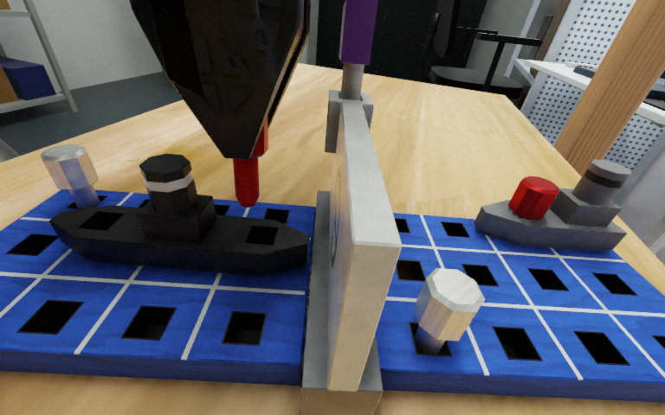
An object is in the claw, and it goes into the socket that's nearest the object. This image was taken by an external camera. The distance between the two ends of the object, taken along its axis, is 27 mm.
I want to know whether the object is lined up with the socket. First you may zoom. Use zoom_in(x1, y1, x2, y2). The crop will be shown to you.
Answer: zoom_in(200, 120, 340, 260)
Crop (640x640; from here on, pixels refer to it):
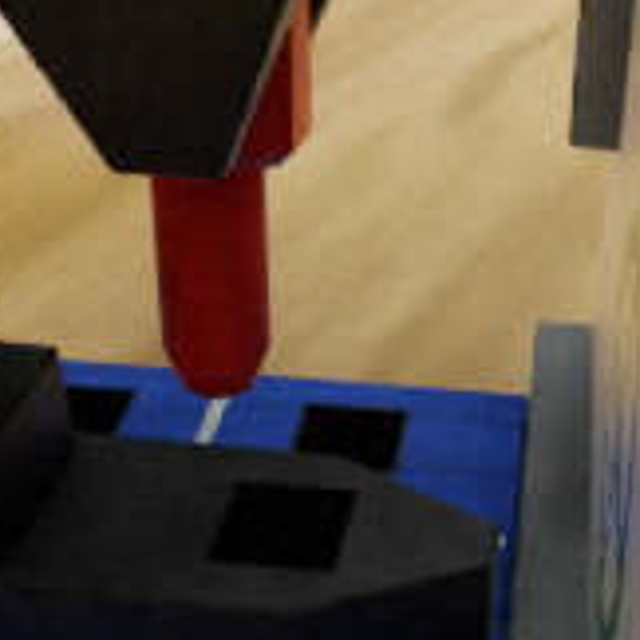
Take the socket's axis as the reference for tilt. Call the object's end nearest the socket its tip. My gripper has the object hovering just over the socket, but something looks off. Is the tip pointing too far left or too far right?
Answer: Too far left.
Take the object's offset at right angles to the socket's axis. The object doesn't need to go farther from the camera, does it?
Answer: No, it doesn't.
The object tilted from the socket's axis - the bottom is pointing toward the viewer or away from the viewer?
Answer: Toward
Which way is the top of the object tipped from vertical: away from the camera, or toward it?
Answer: away
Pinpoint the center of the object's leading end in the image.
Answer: (219, 386)
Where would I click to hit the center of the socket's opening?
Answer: (284, 524)
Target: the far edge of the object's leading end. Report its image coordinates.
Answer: (218, 368)
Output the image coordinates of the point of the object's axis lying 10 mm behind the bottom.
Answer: (211, 233)
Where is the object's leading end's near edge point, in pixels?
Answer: (220, 405)
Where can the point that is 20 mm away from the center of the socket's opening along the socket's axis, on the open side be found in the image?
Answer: (265, 234)
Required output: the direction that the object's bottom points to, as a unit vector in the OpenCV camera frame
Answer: [-0.08, 0.89, 0.45]
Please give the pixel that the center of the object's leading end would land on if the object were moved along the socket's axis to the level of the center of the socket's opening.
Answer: (226, 457)
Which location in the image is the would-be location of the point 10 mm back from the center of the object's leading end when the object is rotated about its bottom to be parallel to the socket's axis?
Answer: (206, 244)
